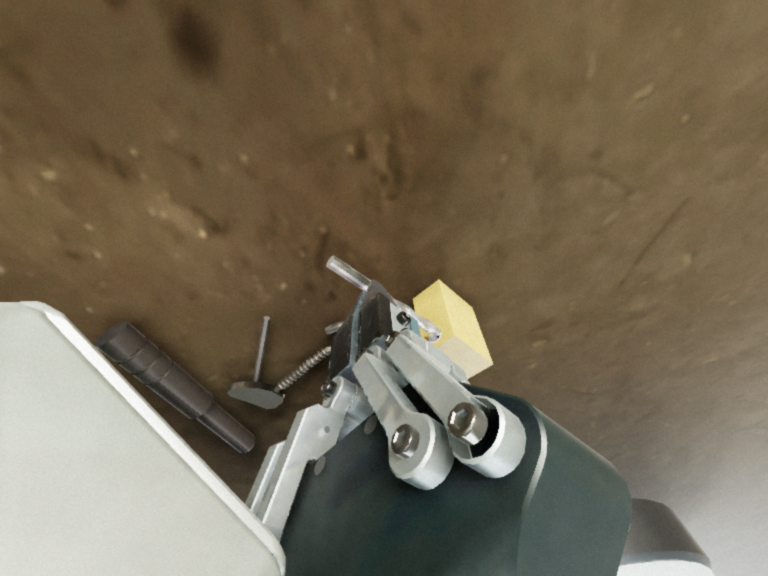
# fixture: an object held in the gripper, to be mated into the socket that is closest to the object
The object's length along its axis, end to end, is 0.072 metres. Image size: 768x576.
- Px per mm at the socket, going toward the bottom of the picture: 1.8
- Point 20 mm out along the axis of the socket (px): (410, 318)
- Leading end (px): (437, 332)
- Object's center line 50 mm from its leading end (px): (367, 285)
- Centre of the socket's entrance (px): (435, 335)
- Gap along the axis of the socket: 1.9 mm
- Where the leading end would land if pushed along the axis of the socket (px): (439, 334)
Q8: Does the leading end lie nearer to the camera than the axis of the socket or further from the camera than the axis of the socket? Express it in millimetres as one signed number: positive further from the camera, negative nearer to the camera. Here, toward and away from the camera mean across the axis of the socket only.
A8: -2.0
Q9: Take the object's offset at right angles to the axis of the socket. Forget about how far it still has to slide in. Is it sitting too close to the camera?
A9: Yes
